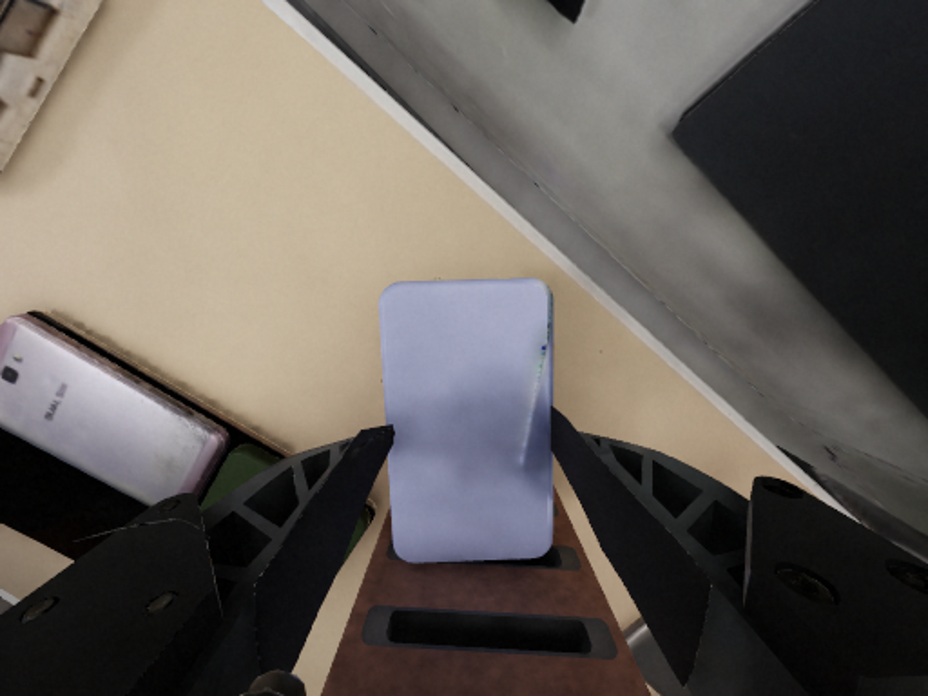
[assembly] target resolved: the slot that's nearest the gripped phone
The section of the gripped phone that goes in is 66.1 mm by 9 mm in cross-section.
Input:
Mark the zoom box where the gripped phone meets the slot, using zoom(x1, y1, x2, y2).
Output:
zoom(310, 180, 720, 590)
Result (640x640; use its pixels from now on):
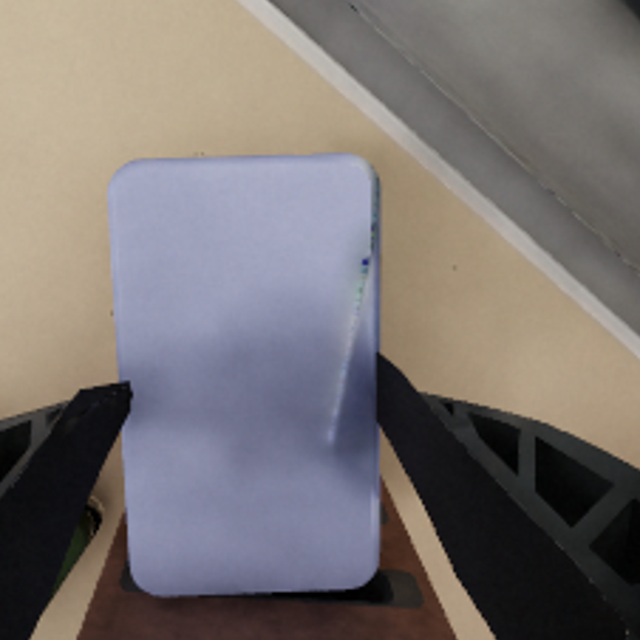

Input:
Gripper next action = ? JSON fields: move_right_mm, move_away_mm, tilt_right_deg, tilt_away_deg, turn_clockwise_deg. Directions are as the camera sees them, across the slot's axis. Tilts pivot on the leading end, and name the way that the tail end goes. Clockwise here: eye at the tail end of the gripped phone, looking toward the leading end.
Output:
{"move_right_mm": 4.3, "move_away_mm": 4.5, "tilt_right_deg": 5, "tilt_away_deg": -2, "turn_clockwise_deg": 1}

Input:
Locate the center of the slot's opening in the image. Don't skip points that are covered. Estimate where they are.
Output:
(271, 580)

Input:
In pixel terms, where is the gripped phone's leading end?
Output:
(255, 584)

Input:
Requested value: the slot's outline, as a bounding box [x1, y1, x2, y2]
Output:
[149, 560, 392, 602]

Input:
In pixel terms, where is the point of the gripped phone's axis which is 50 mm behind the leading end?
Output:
(250, 408)

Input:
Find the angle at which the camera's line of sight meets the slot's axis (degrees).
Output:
47 degrees

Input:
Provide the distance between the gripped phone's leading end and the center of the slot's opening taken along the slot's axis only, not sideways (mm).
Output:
2.3 mm

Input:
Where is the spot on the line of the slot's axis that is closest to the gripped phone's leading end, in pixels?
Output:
(271, 573)

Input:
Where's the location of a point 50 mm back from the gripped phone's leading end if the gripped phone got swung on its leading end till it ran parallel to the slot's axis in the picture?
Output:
(267, 413)

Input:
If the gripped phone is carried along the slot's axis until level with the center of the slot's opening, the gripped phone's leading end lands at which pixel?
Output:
(254, 592)

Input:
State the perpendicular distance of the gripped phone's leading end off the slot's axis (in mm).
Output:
6.2 mm
